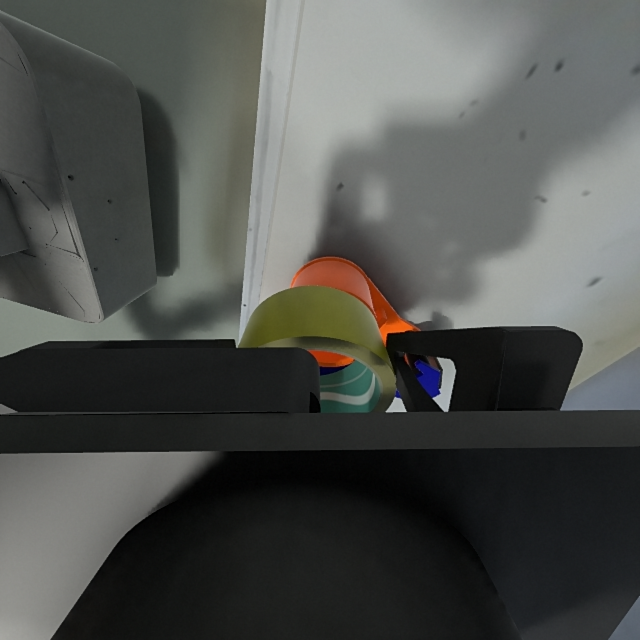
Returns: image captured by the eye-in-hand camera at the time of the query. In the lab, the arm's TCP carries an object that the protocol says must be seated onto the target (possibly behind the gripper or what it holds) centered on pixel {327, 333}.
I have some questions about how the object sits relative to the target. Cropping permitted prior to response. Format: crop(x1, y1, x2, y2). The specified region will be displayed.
crop(250, 220, 480, 450)
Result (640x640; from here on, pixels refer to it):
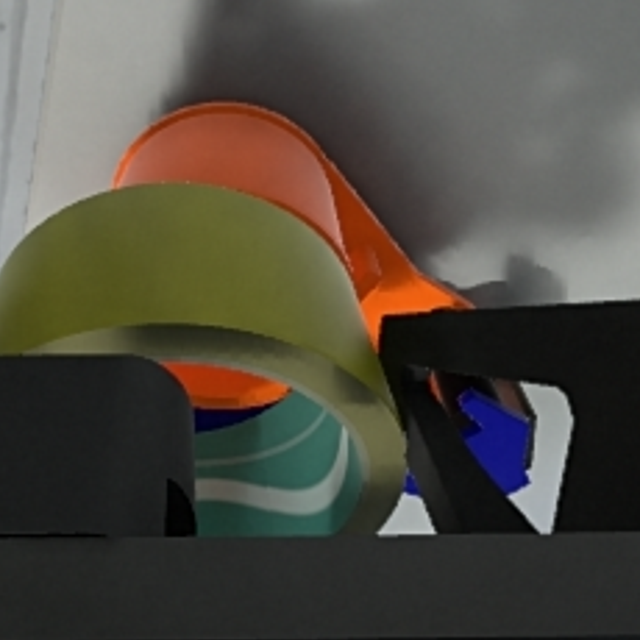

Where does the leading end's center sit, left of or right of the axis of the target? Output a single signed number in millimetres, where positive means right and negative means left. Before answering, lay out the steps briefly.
Leading end at (174, 341), target at (214, 316)
Gap along the axis ≈ 7.4 mm
Pushed straight on, it lands at (177, 323)
Its miss has a component of 36.2 px left
Scale that way ≈ 3.72 px/mm
Offset = 36.2 / 3.72 = 9.7 mm
Answer: -9.7

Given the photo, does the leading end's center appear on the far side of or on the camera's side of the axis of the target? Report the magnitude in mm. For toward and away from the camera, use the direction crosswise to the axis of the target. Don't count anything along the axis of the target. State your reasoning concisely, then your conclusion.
Leading end at (174, 341), target at (214, 316)
Gap along the axis ≈ 7.4 mm
Pushed straight on, it lands at (177, 323)
Its miss has a component of 10.8 px away from the camera
Scale that way ≈ 2.87 px/mm
Offset = 10.8 / 2.87 = 3.8 mm
Answer: Far side, 3.8 mm

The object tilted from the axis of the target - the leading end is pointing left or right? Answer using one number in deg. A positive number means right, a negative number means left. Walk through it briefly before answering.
Leading end at (174, 341)
10 mm back along its center line: (174, 369)
If it were straight, that would be at (170, 368)
The difference has a component of 3.8 px right
At about 4.04 px/mm, that's 3.8 / 4.04 = 0.9 mm
Its tail end leans asin(0.9 / 10) = 5° that way, so its leading end points left
Answer: -5

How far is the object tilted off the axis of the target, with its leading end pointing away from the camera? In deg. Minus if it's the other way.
-1
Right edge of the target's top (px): (353, 333)
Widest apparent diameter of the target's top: 278 px
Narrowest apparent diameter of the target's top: 216 px
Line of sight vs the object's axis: 43°
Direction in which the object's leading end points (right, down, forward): [-0.01, -0.61, 0.79]
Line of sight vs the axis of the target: 39°
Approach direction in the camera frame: [0.08, -0.58, 0.81]
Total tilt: 6°
